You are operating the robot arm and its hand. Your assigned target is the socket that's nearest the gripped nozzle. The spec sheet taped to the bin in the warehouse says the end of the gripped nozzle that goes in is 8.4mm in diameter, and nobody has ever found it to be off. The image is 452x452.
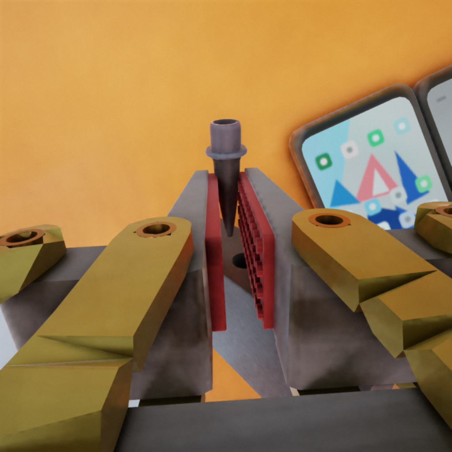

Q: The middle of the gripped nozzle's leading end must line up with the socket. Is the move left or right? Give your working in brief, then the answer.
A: Leading end at (229, 236), socket at (244, 260)
Gap along the axis ≈ 8.7 mm
Pushed straight in, it lands at (230, 255)
Its miss has a component of 14.7 px left
Scale that way ≈ 2.59 px/mm
Offset = 14.7 / 2.59 = 5.7 mm
=> right
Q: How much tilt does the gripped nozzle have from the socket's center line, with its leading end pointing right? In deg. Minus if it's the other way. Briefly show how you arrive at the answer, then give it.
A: Leading end at (229, 236)
30 mm back along its center line: (226, 158)
If it were straight, that would be at (227, 158)
The difference has a component of 1.2 px left
At about 3.06 px/mm, that's 1.2 / 3.06 = 0.4 mm
Its rear end leans asin(0.4 / 30) = 1° that way, so its leading end points right
=> 1
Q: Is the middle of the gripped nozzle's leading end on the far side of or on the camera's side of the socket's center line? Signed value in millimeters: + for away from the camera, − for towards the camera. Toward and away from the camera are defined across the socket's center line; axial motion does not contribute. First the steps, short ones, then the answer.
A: Leading end at (229, 236), socket at (244, 260)
Gap along the axis ≈ 8.7 mm
Pushed straight in, it lands at (230, 255)
Its miss has a component of 5.5 px away from the camera
Scale that way ≈ 1.55 px/mm
Offset = 5.5 / 1.55 = 3.5 mm
=> 3.5
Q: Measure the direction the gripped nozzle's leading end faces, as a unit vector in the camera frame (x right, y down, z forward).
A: [0.04, 0.86, 0.51]
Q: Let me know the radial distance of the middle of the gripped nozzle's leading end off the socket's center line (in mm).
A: 6.7 mm
